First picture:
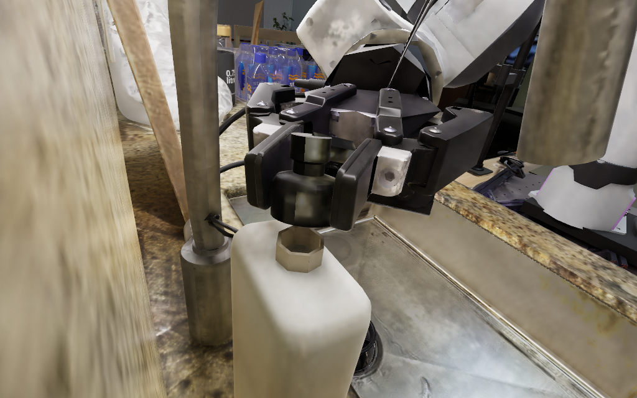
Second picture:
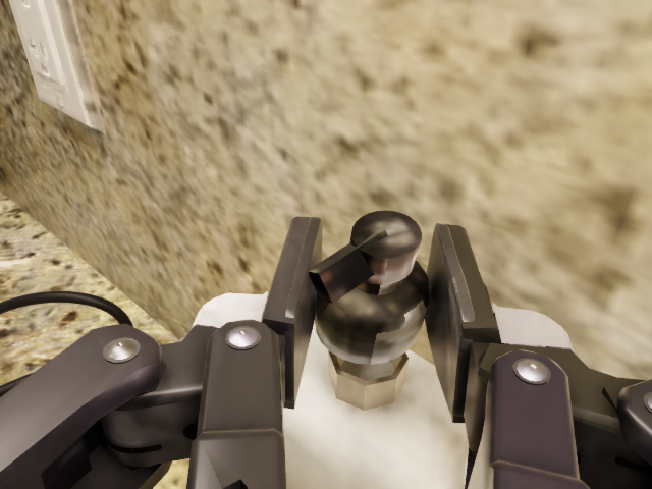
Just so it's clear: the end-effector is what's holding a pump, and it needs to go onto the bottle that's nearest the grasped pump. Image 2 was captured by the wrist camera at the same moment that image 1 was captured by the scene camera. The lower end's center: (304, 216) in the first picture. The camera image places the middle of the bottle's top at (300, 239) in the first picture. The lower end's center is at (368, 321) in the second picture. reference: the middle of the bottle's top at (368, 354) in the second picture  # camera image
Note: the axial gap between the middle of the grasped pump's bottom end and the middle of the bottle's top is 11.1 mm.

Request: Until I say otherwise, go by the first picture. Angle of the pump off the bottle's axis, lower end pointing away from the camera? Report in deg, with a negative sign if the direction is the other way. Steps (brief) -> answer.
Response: Lower end at (304, 216)
30 mm back along its center line: (311, 136)
If it were straight, that would be at (312, 140)
The difference has a component of 5.9 px away from the camera
At about 0.97 px/mm, that's 5.9 / 0.97 = 6.1 mm
Its rear end leans asin(6.1 / 30) = 12° that way, so its lower end points towards the camera
Final answer: -12

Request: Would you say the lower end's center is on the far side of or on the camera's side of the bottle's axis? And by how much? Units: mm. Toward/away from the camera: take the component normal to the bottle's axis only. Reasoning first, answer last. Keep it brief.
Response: The first picture: lower end at (304, 216), bottle at (300, 239)
The second picture: lower end at (368, 321), bottle at (368, 354)
Let g be the gap along the axis, d the offset away from the first picture's camera, and s the offset to the right in the first picture
s ≈ 0.4 mm
In the first picture it looks 8.7 mm out along the axis: 0.79 g + 0.61 d = 8.7
In the second picture it looks 7.6 mm out along the axis: 0.69 g - 0.68 d - 0.25 s = 7.6
Solving: g = 11.1 mm, d = -0.1 mm
Final answer: Camera's side, 0.1 mm
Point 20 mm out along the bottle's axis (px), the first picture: (305, 196)
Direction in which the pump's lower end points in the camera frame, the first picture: [-0.10, 0.95, 0.31]
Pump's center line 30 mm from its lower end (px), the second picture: (386, 233)
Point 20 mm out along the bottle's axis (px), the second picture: (371, 293)
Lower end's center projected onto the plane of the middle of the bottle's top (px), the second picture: (366, 354)
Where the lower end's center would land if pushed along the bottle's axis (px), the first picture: (301, 239)

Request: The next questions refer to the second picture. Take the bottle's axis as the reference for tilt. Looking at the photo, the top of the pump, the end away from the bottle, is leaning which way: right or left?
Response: right

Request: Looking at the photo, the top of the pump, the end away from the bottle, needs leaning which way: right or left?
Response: left
